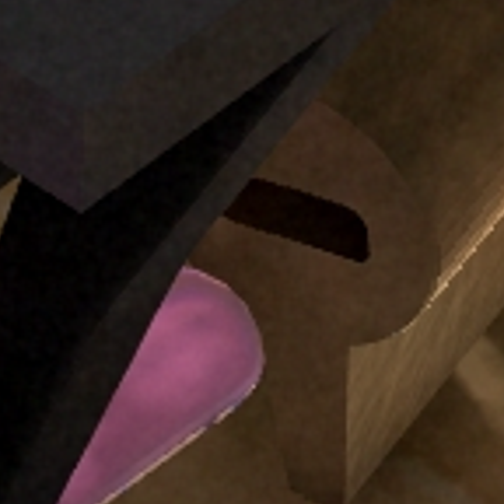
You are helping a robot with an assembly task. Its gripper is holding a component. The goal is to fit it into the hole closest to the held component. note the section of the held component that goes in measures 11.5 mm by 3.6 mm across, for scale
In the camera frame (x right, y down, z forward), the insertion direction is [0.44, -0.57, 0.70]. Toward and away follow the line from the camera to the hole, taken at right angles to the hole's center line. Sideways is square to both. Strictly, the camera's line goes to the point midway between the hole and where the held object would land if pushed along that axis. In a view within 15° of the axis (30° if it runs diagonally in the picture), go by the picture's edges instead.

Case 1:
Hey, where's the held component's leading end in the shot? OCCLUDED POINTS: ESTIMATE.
(238, 305)

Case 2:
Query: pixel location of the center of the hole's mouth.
(287, 213)

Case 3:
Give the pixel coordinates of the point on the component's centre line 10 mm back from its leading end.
(138, 378)

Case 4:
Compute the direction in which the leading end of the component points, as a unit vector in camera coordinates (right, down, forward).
[0.60, -0.46, 0.65]

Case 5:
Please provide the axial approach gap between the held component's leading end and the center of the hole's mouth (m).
0.010

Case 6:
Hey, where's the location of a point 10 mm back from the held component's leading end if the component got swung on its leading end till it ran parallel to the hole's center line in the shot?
(162, 394)

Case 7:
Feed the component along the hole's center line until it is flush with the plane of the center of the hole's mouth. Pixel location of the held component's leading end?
(310, 221)

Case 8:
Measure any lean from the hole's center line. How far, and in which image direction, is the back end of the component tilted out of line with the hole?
11.0° to the left

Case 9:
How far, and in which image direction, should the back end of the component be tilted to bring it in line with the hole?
11.0° to the right

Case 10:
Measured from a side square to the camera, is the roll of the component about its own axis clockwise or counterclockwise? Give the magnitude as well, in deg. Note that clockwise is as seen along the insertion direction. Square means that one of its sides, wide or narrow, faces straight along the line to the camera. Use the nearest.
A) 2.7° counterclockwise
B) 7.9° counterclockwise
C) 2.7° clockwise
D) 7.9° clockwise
B

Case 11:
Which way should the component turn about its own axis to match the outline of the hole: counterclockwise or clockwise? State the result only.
Counterclockwise

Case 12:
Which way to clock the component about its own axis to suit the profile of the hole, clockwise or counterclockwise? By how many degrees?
33.6° counterclockwise

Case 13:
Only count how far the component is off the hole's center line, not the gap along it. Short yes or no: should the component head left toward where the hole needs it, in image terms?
Yes

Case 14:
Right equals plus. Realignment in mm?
-2 mm
